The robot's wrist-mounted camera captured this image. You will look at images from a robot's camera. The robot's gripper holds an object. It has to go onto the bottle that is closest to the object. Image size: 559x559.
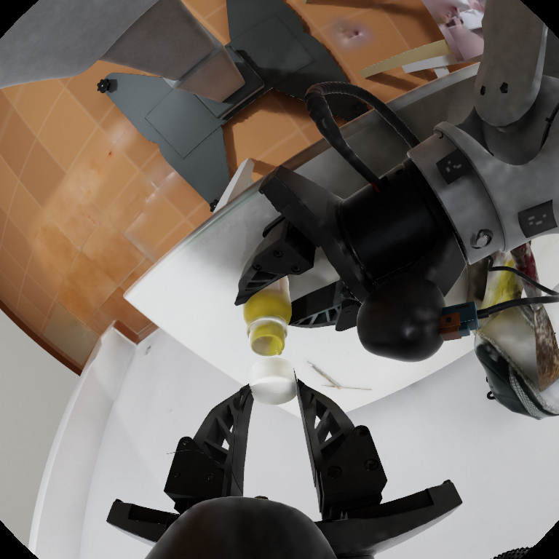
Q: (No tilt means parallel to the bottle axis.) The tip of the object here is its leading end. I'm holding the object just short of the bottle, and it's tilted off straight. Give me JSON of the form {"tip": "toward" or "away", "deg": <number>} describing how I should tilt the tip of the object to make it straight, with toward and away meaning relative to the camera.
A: {"tip": "toward", "deg": 7}
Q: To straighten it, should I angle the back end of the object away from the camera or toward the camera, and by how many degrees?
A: Away from the camera, 7 degrees
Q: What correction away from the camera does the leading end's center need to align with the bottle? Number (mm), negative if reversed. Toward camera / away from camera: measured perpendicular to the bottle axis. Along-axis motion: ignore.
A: -0.1
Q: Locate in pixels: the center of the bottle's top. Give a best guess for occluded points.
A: (268, 347)
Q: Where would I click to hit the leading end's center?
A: (273, 373)
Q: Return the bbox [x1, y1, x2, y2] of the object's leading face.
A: [249, 357, 296, 386]
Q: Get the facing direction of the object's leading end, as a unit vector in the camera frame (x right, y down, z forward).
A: [-0.04, -0.48, 0.88]
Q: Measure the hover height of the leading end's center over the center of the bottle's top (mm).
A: 22.9
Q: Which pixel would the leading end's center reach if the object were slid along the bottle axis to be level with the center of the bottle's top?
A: (272, 347)
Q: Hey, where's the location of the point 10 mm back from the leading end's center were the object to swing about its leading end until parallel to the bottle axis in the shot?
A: (273, 385)
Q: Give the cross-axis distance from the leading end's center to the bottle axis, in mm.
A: 2.9
